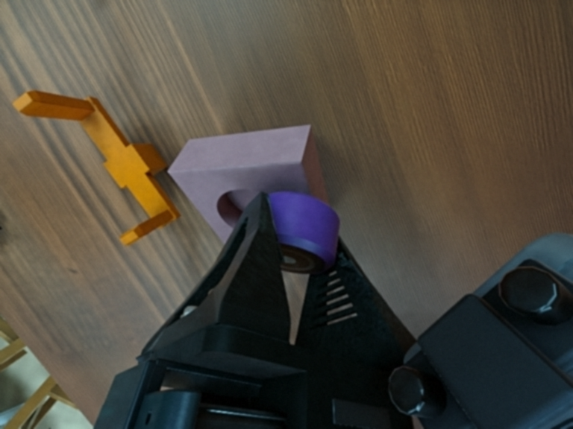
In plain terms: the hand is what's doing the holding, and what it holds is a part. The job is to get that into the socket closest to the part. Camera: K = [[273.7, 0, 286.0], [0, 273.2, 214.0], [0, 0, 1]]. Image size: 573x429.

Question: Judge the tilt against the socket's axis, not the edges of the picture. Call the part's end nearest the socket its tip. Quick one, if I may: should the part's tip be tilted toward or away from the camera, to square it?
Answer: Away
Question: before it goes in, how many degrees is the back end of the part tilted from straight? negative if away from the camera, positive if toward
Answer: -8.5°
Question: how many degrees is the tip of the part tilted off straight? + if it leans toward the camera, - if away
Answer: +8.5°
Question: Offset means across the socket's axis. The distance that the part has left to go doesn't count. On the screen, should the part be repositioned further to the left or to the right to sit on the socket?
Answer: It should be repositioned further to the left.
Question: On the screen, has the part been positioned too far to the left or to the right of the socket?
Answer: It has been positioned too far to the right.
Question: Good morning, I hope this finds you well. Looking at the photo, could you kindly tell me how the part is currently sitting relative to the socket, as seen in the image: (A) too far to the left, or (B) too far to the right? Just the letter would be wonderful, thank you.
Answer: B
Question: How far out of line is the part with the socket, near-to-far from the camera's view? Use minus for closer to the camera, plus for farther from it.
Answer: -20 mm
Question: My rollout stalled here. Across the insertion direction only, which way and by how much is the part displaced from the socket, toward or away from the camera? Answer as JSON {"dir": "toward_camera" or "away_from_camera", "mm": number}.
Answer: {"dir": "toward_camera", "mm": 20}
